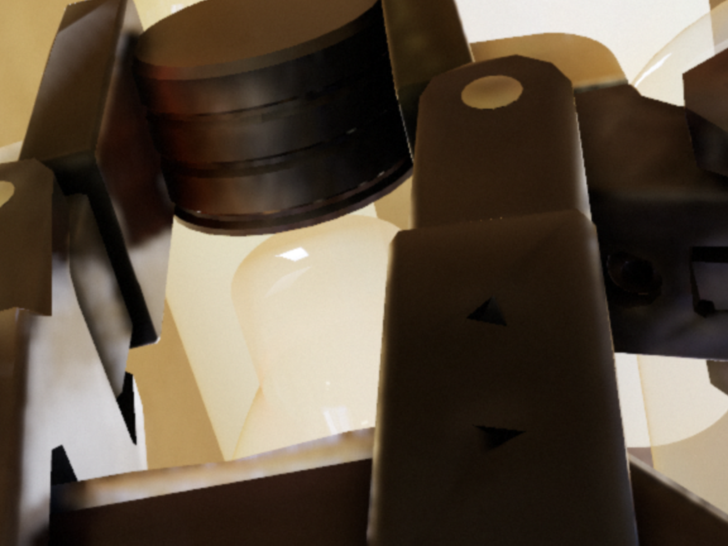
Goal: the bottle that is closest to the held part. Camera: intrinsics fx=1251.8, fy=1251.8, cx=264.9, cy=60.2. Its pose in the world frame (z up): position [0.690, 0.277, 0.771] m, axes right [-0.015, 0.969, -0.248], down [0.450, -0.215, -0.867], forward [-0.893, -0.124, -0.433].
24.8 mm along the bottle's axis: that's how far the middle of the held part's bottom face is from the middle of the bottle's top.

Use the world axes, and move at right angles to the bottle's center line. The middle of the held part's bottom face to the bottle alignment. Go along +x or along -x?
-x
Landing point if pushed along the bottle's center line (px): (344, 341)
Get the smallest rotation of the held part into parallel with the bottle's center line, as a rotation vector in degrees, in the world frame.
[0, 8, 0]
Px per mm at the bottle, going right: 7.5
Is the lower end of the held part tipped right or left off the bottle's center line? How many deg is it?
Left, 1°
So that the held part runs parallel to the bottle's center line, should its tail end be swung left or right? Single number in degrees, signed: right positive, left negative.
-1
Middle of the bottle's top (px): (321, 270)
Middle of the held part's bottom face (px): (295, 172)
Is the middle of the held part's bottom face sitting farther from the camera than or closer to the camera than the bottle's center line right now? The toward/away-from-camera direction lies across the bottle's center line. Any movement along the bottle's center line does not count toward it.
Closer
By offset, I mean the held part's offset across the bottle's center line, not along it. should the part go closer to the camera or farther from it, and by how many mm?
farther from the camera, 15.4 mm
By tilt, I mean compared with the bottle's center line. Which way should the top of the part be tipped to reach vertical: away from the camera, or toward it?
toward
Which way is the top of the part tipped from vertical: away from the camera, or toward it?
away
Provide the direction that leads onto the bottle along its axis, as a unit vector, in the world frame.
[0.00, 0.00, -1.00]
